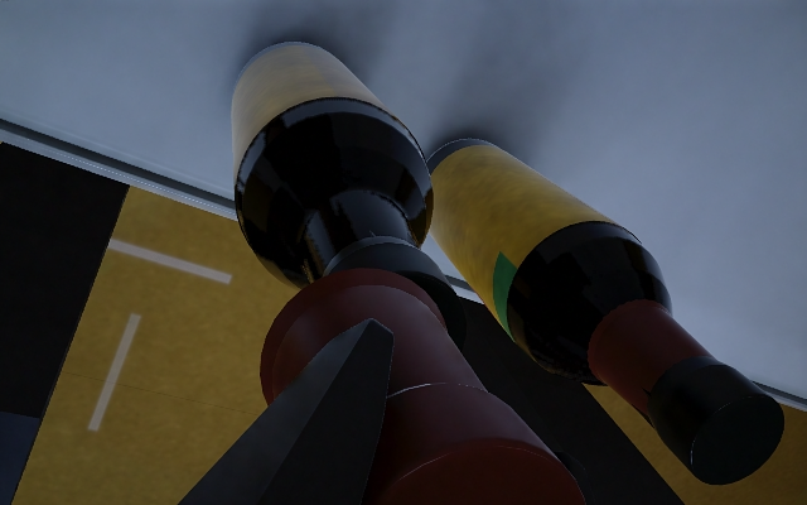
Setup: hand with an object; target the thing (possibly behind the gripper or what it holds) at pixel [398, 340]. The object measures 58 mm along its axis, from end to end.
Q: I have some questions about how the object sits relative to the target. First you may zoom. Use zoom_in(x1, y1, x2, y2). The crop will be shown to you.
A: zoom_in(170, 15, 660, 505)
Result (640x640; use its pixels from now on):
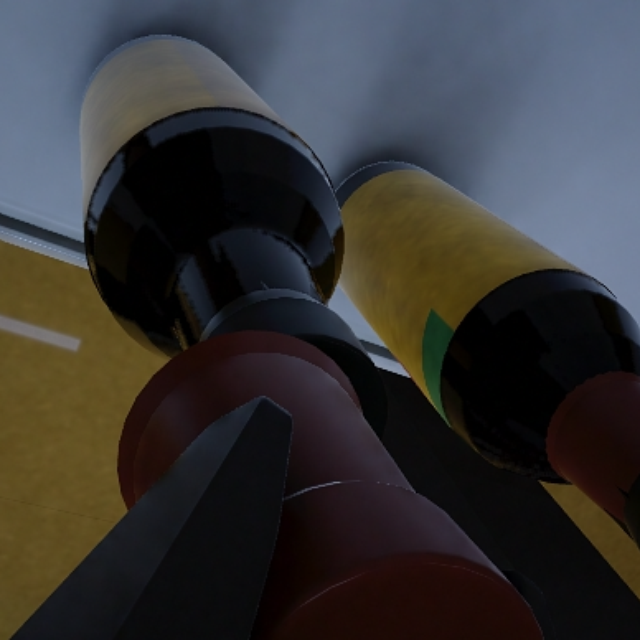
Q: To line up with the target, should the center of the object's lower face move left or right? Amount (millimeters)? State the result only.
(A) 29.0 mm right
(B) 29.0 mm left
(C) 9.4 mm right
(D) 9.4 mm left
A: C
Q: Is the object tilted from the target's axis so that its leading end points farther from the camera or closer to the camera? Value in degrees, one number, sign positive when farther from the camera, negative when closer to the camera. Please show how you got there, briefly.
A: If it were straight, the object would be seen about 35° from end-on
It's seen about 28° from end-on
Its rear end leans 35 - 28 = 7° closer to the camera, so its leading end points farther from the camera
Answer: 7
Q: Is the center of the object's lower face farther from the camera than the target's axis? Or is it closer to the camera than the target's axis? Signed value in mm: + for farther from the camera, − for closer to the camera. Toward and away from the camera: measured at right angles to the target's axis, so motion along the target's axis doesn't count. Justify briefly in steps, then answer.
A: Leading end at x=246, y=455, target at x=298, y=425
Gap along the axis ≈ 14.9 mm
Pushed straight on, it lands at x=229, y=405
Its miss has a component of 45.0 px closer to the camera
Scale that way ≈ 4.97 px/mm
Offset = 45.0 / 4.97 = 9.1 mm
Answer: -9.1
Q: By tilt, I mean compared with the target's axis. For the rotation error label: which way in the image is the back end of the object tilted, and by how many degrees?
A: Right, 6°
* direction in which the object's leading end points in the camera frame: [-0.30, -0.25, 0.92]
